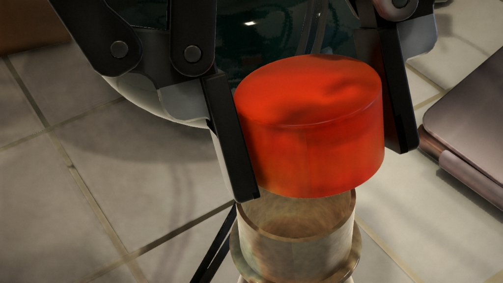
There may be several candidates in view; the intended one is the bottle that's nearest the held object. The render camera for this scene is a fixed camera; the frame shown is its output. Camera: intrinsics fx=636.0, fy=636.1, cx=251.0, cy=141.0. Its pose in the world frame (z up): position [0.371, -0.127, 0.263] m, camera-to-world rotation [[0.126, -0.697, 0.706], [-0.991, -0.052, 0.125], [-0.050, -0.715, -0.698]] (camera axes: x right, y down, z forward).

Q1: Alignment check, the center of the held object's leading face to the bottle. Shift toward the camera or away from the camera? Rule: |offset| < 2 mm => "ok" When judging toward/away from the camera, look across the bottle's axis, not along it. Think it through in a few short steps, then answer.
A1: Leading end at [314, 155], bottle at [295, 193]
Gap along the axis ≈ 10.4 mm
Pushed straight on, it lands at [313, 178]
Its miss has a component of 15.7 px away from the camera
Scale that way ≈ 2.36 px/mm
Offset = 15.7 / 2.36 = 6.7 mm
=> Toward
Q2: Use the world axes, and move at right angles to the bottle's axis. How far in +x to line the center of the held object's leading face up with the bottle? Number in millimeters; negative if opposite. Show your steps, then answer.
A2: Move right ≈ -5.8 mm, along [0.06, -1.00, 0.00]
Move away from the camera ≈ -6.6 mm, along [1.00, 0.06, 0.00]
x: -5.8 × 0.06 + -6.6 × 1.0 = -6.9 mm
=> -6.9
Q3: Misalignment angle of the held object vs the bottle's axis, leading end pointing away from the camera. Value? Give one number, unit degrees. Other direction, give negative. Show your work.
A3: If it were straight, the held object would be seen about 44° from end-on
It's seen about 55° from end-on
Its top leans 55 - 44 = 11° away from the camera, so its leading end points toward the camera
=> -11
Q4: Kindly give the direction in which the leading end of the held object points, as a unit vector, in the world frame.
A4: [-0.18, -0.13, -0.98]
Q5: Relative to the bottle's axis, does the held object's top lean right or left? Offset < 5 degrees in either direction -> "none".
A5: Left
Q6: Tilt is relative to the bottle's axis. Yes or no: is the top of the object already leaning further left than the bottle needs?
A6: yes
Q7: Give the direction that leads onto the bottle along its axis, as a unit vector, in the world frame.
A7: [0.00, 0.00, -1.00]
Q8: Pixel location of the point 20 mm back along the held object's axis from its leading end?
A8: [307, 99]
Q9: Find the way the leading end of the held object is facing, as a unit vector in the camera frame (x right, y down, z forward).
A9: [0.15, 0.83, 0.54]
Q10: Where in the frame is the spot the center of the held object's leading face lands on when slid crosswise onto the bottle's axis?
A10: [295, 170]
